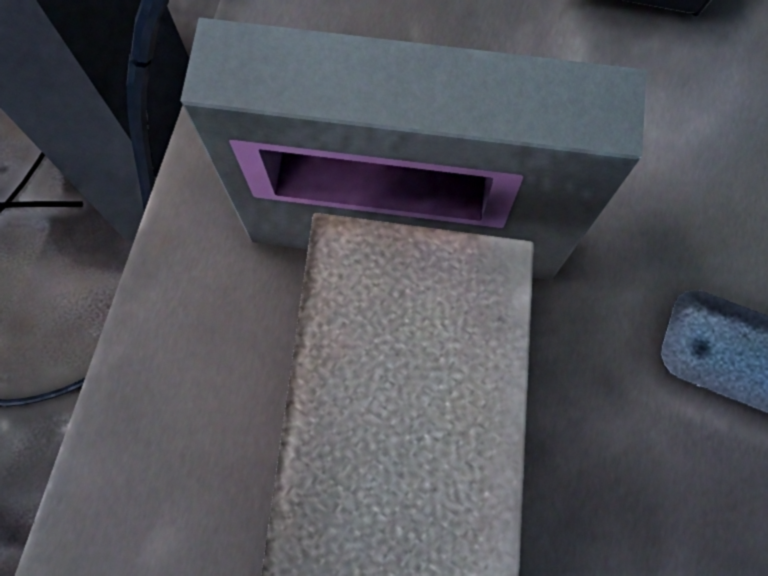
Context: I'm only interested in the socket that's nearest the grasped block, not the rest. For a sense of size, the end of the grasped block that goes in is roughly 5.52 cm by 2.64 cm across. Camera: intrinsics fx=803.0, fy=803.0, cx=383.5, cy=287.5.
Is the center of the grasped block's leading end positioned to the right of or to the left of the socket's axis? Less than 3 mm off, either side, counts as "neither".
Right

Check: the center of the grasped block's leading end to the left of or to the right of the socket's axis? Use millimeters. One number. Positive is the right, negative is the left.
+13.6

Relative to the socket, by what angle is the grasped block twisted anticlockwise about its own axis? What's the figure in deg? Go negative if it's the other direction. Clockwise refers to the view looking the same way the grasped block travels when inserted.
-1

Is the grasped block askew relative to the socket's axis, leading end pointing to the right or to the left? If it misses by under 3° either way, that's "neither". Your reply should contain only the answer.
neither

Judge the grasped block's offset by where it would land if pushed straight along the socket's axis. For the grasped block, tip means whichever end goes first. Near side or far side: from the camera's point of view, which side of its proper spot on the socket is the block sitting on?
Near side

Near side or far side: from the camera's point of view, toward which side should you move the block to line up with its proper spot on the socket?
Far side

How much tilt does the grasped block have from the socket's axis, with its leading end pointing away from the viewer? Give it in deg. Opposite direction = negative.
+4

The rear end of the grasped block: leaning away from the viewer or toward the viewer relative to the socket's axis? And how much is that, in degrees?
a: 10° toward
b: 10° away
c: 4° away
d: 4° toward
d

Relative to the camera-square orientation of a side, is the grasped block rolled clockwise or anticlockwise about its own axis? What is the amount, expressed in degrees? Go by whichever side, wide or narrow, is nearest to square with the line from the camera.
Clockwise, 1°
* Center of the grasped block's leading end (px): [420, 246]
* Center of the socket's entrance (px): [376, 187]
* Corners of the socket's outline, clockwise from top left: [258, 148], [495, 177], [480, 221], [274, 195]
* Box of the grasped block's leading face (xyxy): [313, 211, 535, 277]
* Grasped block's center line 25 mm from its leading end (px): [408, 338]
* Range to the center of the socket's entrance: 21.6 cm
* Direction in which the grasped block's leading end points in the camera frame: [0.13, -0.94, 0.32]

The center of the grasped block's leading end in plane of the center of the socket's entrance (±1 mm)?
No
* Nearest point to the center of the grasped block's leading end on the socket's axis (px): [368, 241]
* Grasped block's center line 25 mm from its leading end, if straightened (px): [408, 339]
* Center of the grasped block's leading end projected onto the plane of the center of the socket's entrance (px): [427, 191]
